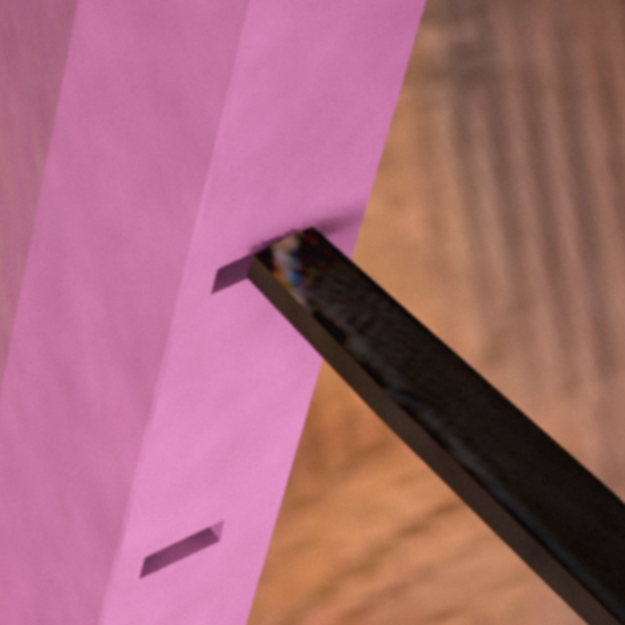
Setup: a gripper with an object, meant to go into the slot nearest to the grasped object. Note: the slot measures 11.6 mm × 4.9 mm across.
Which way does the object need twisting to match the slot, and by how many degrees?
Counterclockwise, 7.9°
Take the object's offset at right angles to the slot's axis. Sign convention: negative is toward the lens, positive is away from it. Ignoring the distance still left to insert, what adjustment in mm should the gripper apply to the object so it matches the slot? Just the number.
1
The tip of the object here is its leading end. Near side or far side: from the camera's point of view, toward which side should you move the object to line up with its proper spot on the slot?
Far side
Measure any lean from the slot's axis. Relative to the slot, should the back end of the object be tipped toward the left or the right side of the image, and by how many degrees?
Toward the left side, 7.3 degrees
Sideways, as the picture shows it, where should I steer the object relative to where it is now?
Further left
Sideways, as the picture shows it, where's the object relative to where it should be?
Too far right
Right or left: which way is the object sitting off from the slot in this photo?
right
